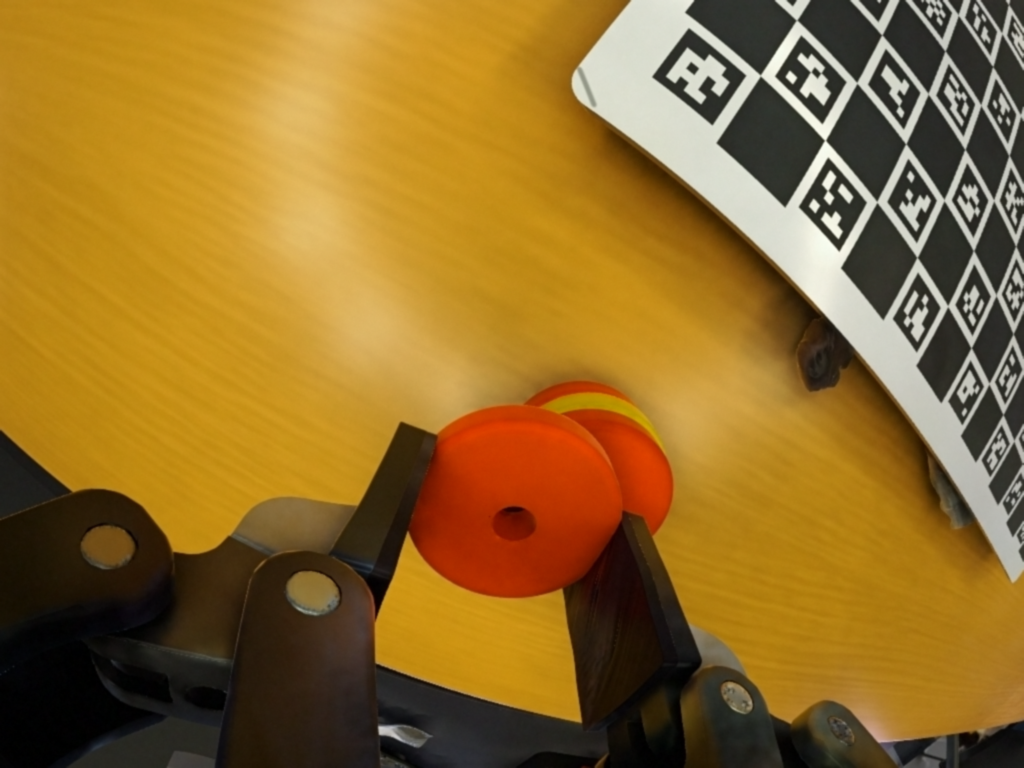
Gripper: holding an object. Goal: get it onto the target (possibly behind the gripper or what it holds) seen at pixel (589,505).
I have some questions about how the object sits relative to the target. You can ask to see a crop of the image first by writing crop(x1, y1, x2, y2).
crop(250, 220, 780, 750)
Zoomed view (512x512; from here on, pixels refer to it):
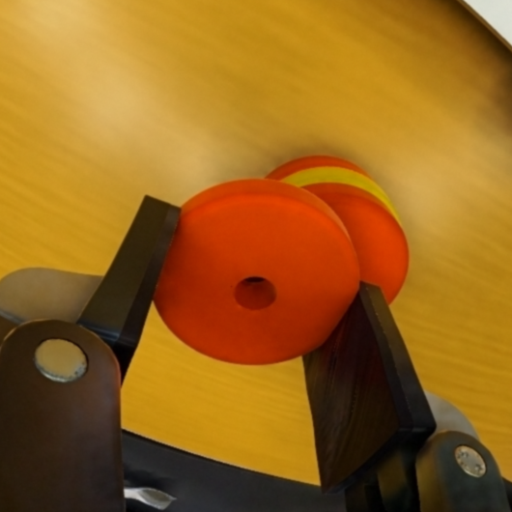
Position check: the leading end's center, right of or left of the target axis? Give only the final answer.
left
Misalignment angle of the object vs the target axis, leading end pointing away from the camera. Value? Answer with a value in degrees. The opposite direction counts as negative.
1
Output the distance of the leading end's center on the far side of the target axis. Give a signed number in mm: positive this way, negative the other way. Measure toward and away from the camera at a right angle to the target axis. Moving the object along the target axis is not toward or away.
-10.5
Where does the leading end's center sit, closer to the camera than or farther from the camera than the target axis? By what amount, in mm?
closer, 10.5 mm
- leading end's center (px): (254, 266)
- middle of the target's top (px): (327, 275)
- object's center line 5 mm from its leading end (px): (254, 281)
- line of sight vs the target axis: 36 degrees
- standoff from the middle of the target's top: 7.8 mm
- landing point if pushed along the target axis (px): (253, 245)
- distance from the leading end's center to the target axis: 18.0 mm
